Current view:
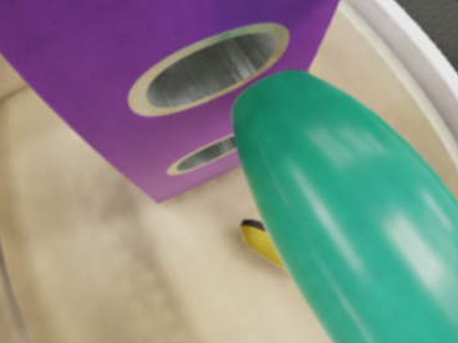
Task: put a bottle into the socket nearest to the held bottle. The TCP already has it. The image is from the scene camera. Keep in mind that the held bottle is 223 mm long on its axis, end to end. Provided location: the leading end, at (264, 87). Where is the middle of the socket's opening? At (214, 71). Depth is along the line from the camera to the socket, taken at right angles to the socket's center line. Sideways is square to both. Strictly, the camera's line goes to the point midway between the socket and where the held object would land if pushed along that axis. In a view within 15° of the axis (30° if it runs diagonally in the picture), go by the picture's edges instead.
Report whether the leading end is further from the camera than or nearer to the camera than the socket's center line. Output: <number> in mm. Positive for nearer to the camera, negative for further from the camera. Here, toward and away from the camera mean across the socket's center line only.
-7
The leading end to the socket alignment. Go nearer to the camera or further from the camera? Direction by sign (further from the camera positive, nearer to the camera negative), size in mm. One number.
-7
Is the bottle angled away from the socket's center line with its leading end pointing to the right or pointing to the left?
Left
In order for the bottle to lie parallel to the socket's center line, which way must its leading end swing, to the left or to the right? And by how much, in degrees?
4° right
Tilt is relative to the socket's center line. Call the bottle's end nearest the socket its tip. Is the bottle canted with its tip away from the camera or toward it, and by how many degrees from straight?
Tip away from the camera, 10°
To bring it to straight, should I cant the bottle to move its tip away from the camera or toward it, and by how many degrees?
Tip toward the camera, 10°
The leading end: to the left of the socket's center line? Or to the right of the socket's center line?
Right
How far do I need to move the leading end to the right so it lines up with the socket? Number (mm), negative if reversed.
-10
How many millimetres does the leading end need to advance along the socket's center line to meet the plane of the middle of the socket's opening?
10 mm
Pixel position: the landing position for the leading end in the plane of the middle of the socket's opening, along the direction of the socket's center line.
(248, 63)
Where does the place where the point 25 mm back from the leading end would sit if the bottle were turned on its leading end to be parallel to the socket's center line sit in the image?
(309, 157)
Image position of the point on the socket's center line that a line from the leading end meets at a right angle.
(230, 98)
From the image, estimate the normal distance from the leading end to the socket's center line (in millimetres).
12
